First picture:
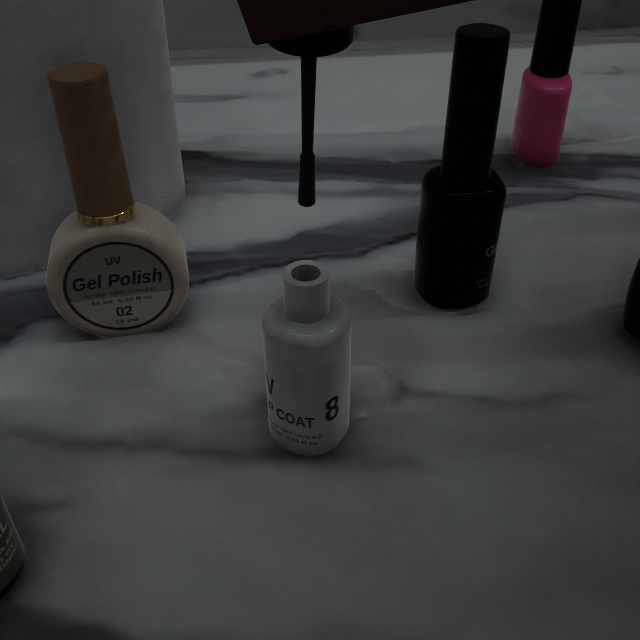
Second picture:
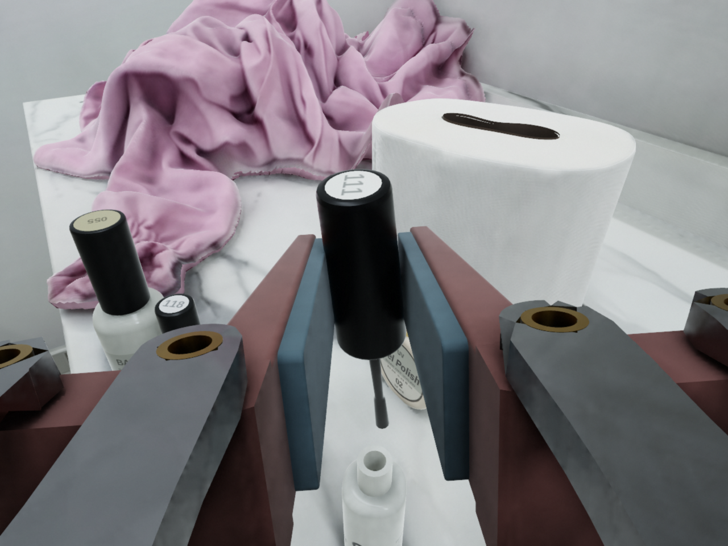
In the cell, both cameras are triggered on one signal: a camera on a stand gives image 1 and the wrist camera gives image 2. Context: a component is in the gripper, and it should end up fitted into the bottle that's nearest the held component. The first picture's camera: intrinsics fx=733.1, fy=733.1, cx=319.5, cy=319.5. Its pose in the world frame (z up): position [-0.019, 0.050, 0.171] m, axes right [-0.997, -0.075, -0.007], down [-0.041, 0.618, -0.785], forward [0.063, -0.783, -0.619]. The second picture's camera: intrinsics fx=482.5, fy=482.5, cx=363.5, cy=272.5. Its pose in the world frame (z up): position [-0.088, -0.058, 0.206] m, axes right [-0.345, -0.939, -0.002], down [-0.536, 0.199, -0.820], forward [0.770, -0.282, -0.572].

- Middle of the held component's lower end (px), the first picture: [306, 201]
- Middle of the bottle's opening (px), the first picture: [305, 272]
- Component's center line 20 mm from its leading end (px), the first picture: [307, 121]
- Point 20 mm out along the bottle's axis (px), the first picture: [304, 198]
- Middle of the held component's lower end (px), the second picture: [382, 422]
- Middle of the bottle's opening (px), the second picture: [374, 460]
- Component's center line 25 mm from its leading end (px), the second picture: [375, 367]
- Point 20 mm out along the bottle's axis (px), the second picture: [375, 419]
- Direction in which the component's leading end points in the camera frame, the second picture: [0.09, 0.77, 0.63]
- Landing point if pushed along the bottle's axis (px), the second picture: [381, 459]
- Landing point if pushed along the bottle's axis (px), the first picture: [308, 268]
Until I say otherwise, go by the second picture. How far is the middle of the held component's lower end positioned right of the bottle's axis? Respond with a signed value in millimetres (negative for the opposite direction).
2.0
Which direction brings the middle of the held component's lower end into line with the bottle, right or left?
Left
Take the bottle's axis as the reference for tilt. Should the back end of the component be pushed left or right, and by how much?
Right, 5°
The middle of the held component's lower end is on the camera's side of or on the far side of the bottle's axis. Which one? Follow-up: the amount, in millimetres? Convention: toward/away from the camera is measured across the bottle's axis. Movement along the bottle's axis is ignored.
0.4 mm to the far side
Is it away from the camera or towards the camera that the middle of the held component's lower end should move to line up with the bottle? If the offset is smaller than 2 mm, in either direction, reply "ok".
ok
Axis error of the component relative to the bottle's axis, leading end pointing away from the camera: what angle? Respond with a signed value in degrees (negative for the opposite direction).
5
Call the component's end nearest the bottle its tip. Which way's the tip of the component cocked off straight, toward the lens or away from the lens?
Away
